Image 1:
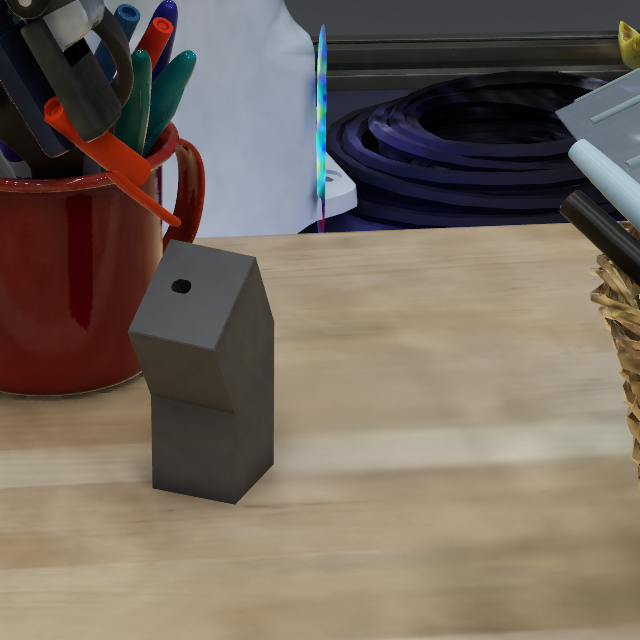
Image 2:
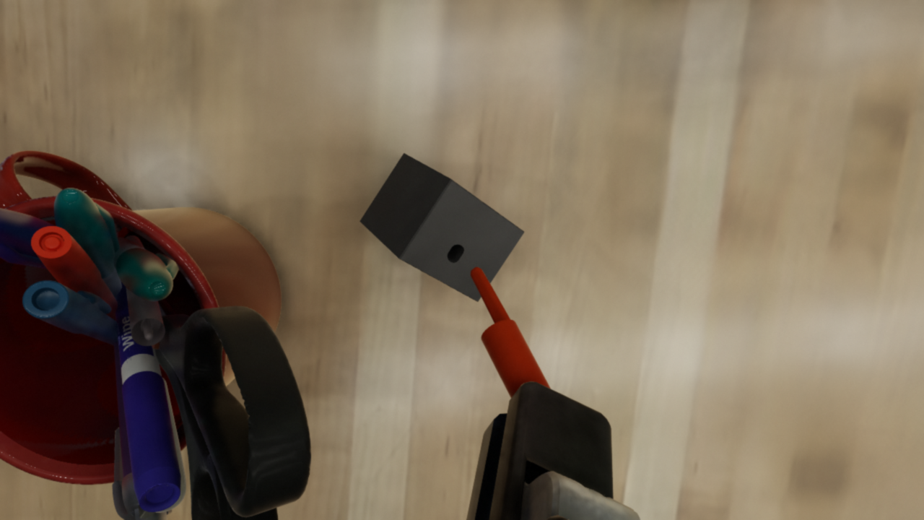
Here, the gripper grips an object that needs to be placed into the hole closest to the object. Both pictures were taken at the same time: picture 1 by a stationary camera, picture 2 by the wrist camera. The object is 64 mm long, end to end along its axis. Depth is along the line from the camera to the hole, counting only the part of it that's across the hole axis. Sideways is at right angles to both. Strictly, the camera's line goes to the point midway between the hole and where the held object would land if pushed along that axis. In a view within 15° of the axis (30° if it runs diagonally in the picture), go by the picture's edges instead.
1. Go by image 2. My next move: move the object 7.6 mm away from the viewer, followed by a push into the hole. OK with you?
Not yet. Tilt the object's back end 20° toward the top of the picture and 15° toward the viewer, pivoting on its leading end. Then make that move, and slide it straight in.
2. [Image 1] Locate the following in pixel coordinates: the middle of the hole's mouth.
(181, 286)
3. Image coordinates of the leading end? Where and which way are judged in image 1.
(177, 224)
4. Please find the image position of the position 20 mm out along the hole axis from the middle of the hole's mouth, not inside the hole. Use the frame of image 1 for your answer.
(168, 248)
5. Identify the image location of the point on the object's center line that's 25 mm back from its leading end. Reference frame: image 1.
(128, 186)
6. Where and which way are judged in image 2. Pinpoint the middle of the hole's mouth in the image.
(455, 253)
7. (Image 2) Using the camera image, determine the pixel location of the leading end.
(474, 269)
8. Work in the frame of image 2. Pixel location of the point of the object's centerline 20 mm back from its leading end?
(504, 326)
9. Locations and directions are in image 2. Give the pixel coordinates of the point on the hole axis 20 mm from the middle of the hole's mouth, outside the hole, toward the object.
(487, 278)
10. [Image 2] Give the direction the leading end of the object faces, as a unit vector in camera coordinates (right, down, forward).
[-0.38, -0.72, 0.58]
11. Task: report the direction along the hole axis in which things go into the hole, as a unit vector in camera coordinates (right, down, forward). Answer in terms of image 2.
[-0.48, -0.37, 0.80]
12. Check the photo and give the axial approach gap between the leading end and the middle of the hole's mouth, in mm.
22.0
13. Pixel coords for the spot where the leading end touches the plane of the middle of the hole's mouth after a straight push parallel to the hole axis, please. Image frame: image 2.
(439, 242)
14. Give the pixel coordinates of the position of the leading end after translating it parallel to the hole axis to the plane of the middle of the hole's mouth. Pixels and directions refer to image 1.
(191, 266)
